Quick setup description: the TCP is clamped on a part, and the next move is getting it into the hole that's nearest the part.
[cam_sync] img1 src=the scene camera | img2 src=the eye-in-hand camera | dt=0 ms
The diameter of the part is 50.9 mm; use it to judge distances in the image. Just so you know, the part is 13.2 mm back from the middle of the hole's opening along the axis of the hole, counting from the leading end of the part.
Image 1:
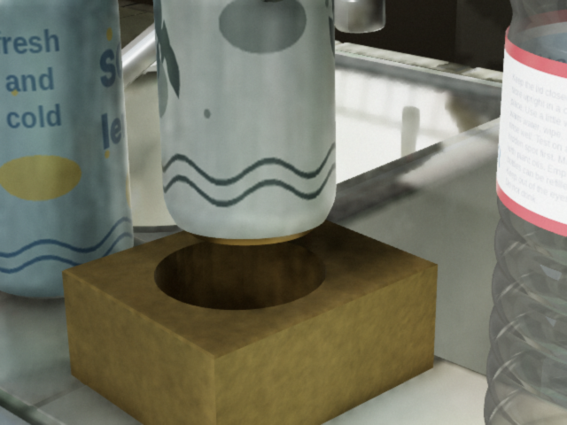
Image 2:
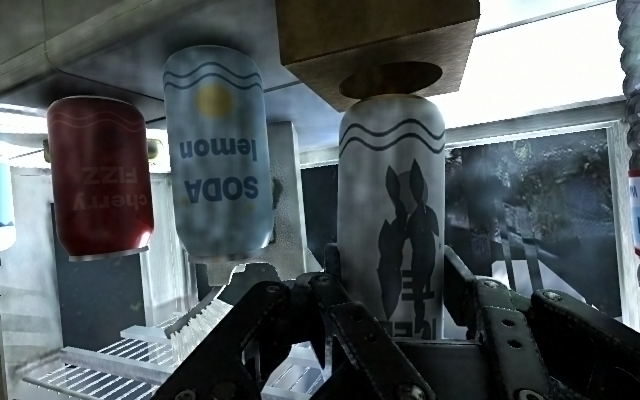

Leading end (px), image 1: [251, 227]
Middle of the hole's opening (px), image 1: [240, 271]
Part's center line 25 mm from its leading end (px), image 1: [248, 144]
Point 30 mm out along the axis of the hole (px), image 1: [237, 177]
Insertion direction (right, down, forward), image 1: [0.01, 0.93, 0.37]
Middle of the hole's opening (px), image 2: [388, 83]
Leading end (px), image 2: [390, 107]
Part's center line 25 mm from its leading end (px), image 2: [389, 157]
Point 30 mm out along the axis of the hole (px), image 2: [393, 141]
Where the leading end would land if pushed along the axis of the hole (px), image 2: [388, 80]
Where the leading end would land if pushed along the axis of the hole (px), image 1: [252, 267]
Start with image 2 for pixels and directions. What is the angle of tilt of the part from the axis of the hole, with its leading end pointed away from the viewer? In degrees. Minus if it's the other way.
3.3
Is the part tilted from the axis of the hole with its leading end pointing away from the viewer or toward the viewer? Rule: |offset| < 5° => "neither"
neither
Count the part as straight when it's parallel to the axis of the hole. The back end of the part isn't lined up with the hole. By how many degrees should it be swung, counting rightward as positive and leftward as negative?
+5.6°
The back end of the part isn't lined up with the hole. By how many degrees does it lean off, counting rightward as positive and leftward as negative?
-5.6°
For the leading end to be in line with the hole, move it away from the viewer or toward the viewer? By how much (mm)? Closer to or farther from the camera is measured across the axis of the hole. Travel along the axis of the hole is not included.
Away, 4.3 mm
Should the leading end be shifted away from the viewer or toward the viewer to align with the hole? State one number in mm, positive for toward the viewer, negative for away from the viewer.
-4.3
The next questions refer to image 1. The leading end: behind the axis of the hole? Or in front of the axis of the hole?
Behind
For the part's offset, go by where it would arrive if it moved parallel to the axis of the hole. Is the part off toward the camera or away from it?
away
